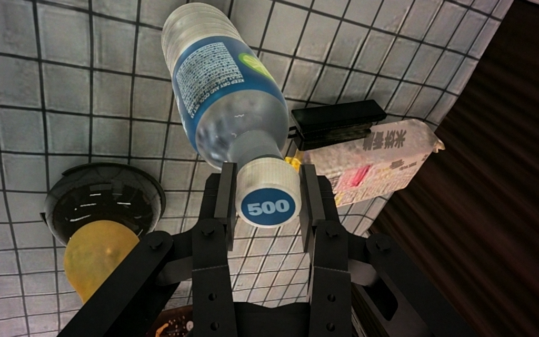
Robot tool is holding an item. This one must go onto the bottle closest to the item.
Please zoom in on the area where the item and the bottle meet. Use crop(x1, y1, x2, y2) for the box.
crop(220, 140, 320, 240)
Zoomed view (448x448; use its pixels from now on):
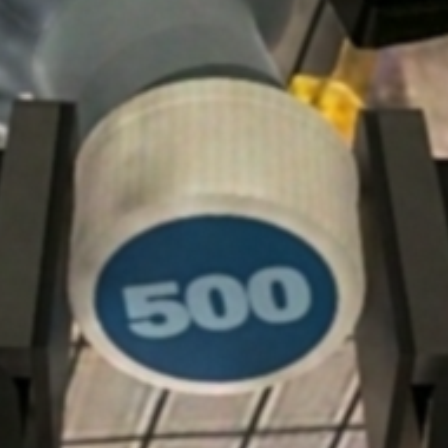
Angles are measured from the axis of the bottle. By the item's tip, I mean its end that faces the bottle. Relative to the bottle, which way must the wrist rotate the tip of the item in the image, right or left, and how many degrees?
Left, 17 degrees
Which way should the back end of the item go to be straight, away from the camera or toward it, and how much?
Away from the camera, 7 degrees.
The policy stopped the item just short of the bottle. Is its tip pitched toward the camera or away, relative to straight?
Its tip is pitched away from the camera.
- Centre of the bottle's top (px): [195, 152]
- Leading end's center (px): [215, 188]
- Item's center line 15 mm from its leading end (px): [216, 288]
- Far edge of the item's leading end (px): [256, 283]
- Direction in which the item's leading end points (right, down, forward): [-0.01, -0.65, 0.76]
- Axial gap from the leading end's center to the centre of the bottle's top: 6.3 mm
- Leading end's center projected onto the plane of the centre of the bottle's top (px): [197, 152]
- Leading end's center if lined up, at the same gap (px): [213, 189]
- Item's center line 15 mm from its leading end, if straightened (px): [262, 283]
